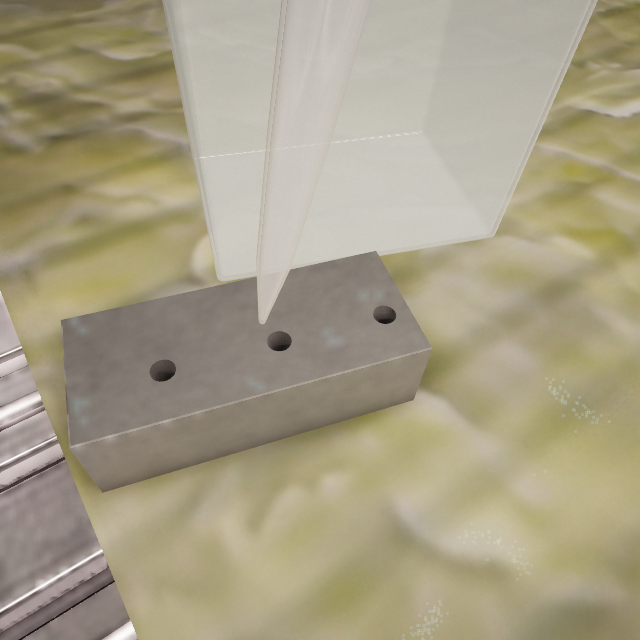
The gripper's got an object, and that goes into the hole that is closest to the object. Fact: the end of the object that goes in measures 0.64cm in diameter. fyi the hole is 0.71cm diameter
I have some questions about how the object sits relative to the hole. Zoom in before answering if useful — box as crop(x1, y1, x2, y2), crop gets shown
crop(200, 250, 330, 380)
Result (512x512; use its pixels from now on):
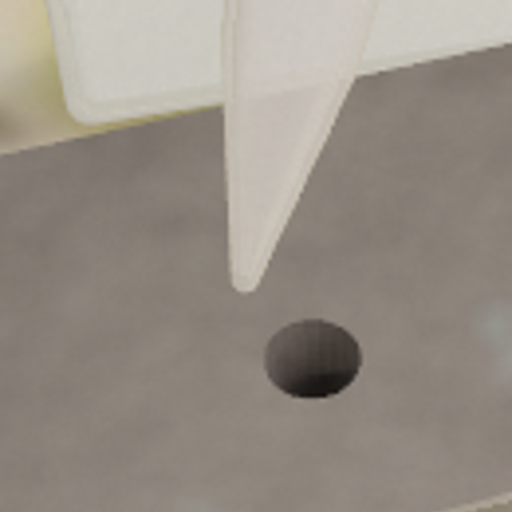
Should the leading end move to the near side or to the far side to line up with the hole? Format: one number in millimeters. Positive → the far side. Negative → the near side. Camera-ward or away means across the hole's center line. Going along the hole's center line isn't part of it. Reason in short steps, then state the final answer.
Leading end at [244, 279], hole at [312, 358]
Gap along the axis ≈ 0.3 mm
Pushed straight in, it lands at [244, 282]
Its miss has a component of 79.2 px to the far side
Scale that way ≈ 10.78 px/mm
Offset = 79.2 / 10.78 = 7.3 mm
=> -7.3
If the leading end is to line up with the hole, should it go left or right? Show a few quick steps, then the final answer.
Leading end at [244, 279], hole at [312, 358]
Gap along the axis ≈ 0.3 mm
Pushed straight in, it lands at [244, 282]
Its miss has a component of 63.8 px left
Scale that way ≈ 13.57 px/mm
Offset = 63.8 / 13.57 = 4.7 mm
=> Right
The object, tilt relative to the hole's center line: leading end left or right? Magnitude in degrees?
Left, 6°
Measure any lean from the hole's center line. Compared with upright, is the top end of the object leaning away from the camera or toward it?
toward
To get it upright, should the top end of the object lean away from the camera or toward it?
away
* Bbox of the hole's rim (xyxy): [263, 319, 361, 399]
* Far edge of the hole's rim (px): [310, 319]
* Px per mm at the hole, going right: 13.7
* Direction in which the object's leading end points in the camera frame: [-0.18, 0.39, 0.90]
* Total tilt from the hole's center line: 17°
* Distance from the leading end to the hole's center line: 8.7 mm
